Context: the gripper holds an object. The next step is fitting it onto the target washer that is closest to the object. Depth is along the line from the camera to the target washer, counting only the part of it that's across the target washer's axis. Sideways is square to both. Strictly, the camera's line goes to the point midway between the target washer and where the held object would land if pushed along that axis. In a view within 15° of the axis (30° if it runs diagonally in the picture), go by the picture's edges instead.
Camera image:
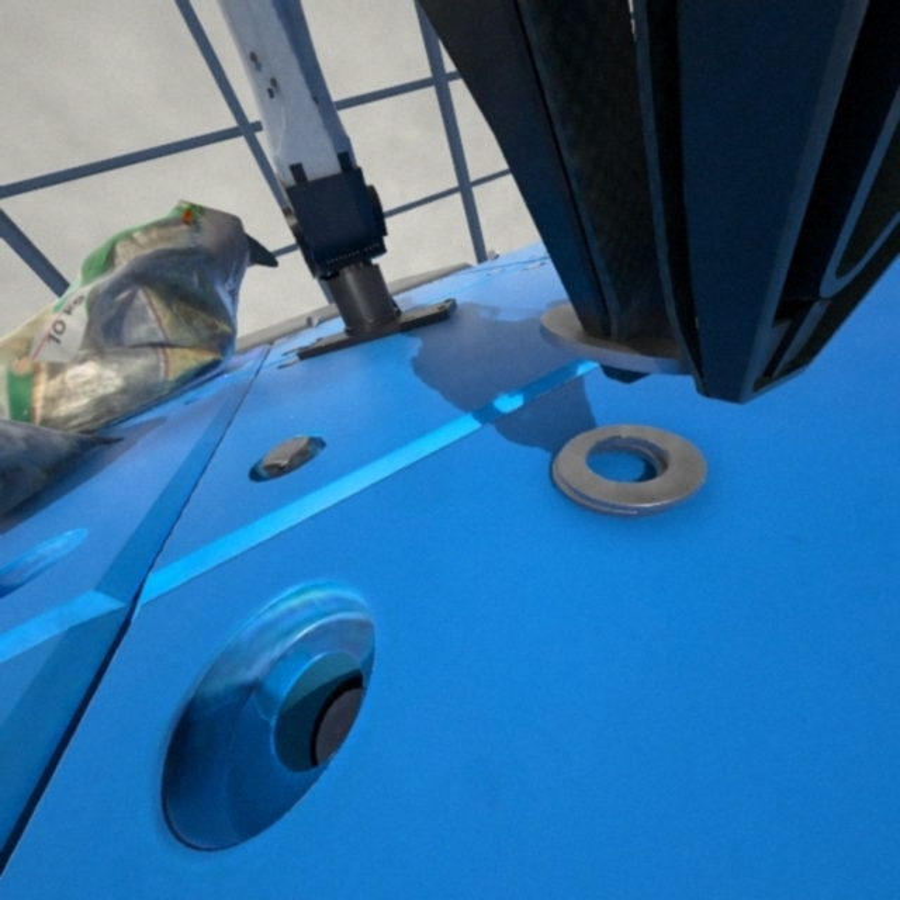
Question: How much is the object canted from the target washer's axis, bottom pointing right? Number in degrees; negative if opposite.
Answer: -17
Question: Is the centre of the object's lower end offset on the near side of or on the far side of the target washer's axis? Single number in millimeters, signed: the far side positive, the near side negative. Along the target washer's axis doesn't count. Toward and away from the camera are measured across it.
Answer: -7.5
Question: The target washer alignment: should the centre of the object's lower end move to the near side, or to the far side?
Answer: far side
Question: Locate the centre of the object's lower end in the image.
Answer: (631, 339)
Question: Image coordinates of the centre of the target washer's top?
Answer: (624, 457)
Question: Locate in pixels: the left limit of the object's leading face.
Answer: (540, 327)
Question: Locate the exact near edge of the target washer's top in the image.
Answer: (622, 503)
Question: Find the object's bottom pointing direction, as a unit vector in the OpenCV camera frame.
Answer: [-0.01, 0.79, 0.61]
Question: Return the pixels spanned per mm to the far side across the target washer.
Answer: 2.6
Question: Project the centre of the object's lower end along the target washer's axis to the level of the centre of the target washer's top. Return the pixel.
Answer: (624, 478)
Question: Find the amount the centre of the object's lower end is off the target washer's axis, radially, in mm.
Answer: 7.5 mm
